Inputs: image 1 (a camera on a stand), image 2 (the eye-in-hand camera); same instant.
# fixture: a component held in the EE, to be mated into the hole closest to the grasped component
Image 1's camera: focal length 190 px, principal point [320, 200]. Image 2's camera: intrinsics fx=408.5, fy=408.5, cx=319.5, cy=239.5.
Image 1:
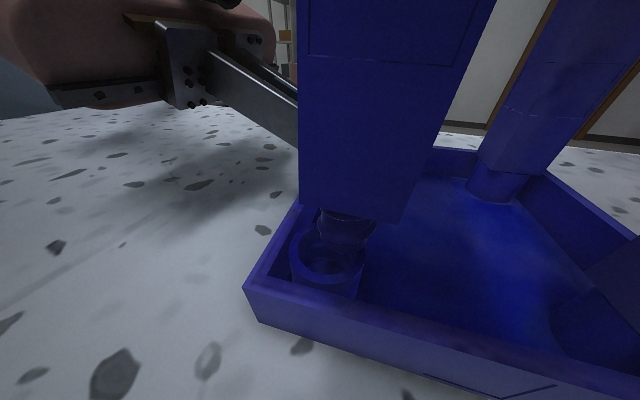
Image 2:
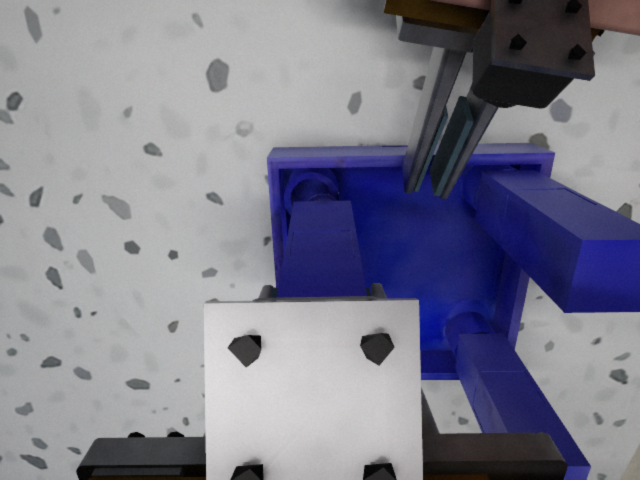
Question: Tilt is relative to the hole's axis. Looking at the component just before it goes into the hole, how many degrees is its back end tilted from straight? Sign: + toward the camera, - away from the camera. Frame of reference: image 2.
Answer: -3°

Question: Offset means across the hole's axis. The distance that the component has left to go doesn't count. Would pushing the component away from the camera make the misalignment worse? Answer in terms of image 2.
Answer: Yes

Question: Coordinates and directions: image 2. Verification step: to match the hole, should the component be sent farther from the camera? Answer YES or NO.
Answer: NO

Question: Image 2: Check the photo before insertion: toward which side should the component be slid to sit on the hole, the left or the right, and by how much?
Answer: The left, 7.1 mm

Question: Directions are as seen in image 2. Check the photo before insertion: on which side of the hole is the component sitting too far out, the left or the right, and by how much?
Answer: The right, 7.1 mm

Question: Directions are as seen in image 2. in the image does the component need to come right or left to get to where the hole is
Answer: left
